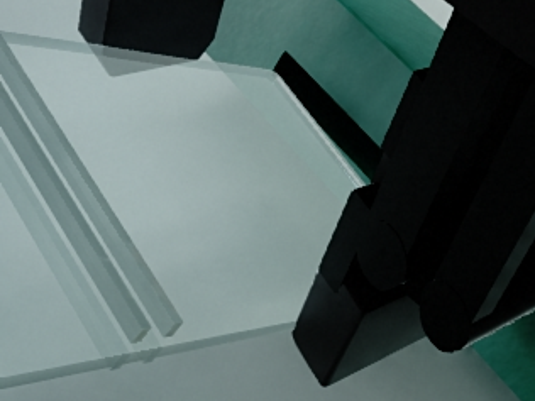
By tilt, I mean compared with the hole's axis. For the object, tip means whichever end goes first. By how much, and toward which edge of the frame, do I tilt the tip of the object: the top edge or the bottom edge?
2° toward the top edge
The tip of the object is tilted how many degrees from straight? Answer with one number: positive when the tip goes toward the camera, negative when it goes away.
-3°
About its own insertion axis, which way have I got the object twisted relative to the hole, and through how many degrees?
Clockwise, through 5 degrees.
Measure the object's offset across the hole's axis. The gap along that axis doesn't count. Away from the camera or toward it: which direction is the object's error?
Toward the camera.
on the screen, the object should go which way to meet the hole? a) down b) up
b
